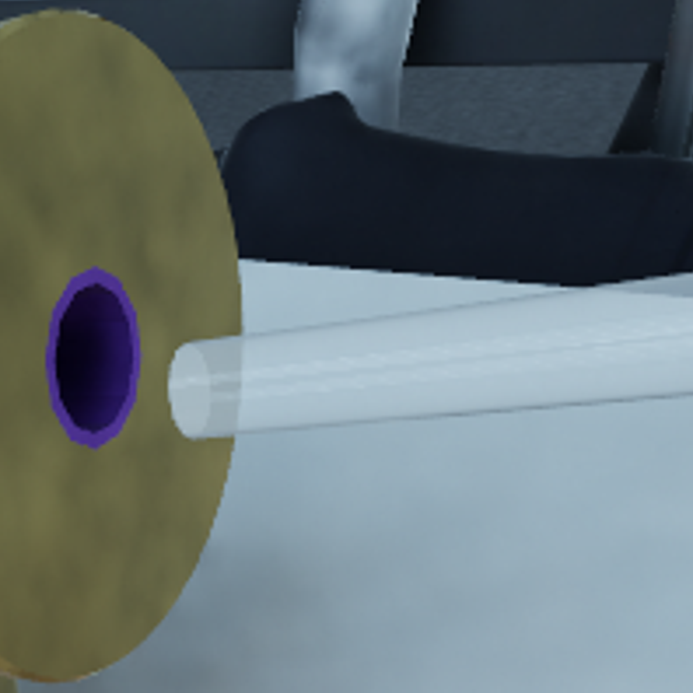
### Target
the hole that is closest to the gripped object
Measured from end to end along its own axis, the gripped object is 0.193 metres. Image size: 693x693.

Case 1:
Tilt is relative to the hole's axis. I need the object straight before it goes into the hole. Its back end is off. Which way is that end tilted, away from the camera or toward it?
Away from the camera.

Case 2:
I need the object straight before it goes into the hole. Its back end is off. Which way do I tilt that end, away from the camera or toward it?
Toward the camera.

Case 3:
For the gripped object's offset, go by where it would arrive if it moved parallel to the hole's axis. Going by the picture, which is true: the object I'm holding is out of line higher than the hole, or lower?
lower

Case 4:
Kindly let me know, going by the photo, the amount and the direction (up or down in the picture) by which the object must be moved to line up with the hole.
Up, 2.2 mm

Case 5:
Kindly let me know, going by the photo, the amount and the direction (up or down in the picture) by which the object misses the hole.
Down, 2.2 mm

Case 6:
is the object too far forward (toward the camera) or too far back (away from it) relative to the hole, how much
too far back, 1.0 mm

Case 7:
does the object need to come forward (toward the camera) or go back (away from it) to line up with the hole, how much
forward, 1.0 mm

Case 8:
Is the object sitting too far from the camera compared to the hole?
Yes

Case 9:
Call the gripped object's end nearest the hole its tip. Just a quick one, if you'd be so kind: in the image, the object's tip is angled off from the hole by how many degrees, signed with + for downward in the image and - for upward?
+5°
